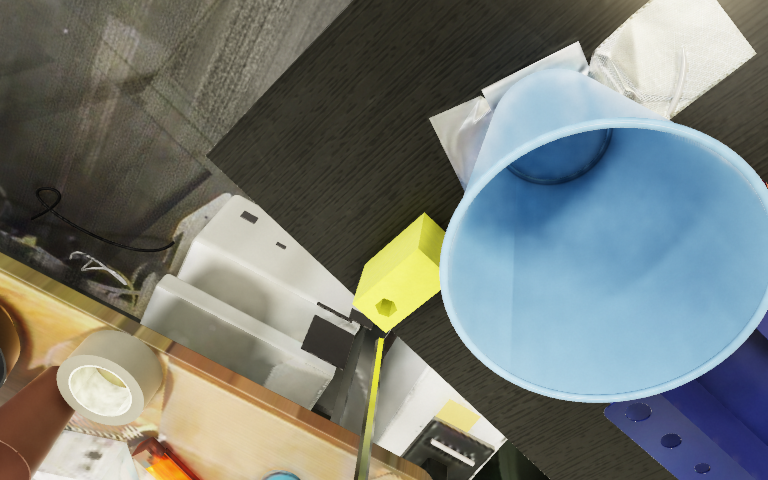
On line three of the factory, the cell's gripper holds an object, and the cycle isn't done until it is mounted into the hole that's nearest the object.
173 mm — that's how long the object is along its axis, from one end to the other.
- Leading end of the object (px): [380, 341]
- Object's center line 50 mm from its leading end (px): [368, 402]
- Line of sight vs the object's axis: 29.4 degrees
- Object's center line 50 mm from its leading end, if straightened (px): [363, 416]
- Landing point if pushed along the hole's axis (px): [384, 322]
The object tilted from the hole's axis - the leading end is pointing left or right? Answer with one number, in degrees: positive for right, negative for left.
-0.8
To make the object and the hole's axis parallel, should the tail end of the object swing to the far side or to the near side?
Far side
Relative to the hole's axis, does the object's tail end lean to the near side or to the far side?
Near side
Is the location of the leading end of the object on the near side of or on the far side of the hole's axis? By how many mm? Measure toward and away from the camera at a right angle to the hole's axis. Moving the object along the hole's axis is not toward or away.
Far side, 8.6 mm
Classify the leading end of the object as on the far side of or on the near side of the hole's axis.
Far side
